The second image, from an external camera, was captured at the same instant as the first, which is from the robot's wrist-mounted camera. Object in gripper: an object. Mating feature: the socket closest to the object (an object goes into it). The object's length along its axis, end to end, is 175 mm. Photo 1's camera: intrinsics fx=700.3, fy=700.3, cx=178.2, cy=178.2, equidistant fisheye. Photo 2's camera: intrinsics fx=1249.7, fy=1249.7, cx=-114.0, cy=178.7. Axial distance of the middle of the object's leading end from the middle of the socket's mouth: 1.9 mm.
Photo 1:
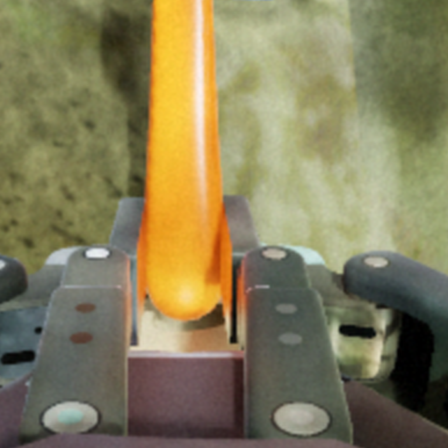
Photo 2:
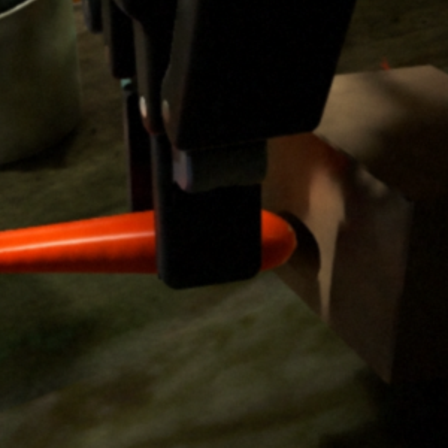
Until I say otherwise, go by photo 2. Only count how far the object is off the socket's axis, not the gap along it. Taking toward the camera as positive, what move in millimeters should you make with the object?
-2.9 mm
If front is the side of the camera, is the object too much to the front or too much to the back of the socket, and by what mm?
Too much to the front, 2.9 mm.
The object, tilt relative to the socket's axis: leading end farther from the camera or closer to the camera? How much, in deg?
closer, 4°
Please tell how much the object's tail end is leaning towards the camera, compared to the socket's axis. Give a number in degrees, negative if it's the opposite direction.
-4
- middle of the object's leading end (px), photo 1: (185, 318)
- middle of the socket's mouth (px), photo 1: (192, 316)
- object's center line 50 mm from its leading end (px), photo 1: (179, 139)
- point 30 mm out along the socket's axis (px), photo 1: (178, 216)
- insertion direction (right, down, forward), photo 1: [0.12, 0.92, 0.36]
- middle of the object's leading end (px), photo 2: (293, 236)
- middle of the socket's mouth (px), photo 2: (296, 244)
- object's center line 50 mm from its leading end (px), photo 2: (80, 248)
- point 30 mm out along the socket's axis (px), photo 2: (174, 260)
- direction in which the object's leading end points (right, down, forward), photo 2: [1.00, -0.05, 0.08]
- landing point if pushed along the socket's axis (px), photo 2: (301, 235)
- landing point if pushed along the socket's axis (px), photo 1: (186, 324)
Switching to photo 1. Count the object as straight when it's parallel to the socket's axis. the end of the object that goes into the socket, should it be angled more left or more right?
right
